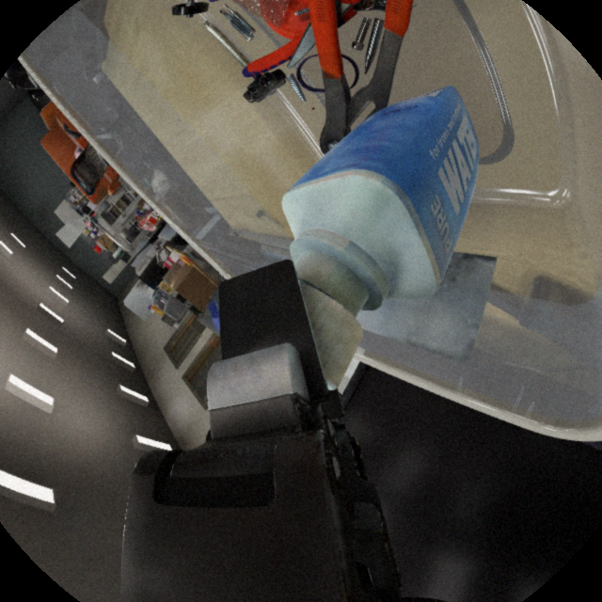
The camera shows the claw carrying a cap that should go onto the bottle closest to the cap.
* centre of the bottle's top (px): (316, 302)
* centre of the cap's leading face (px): (308, 311)
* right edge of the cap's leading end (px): (359, 339)
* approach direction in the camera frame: [0.57, -0.78, 0.25]
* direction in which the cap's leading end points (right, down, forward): [0.47, -0.82, 0.33]
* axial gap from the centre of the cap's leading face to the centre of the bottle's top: 3.5 mm
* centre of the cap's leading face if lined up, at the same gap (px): (310, 310)
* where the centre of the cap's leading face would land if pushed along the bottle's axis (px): (314, 302)
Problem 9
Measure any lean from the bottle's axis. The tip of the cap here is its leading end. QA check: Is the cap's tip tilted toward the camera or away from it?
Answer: The tip is tilted 4° away from the camera.
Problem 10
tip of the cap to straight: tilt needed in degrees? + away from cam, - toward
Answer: -4°
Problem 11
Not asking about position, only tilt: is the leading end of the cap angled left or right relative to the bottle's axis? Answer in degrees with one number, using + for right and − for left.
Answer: -6
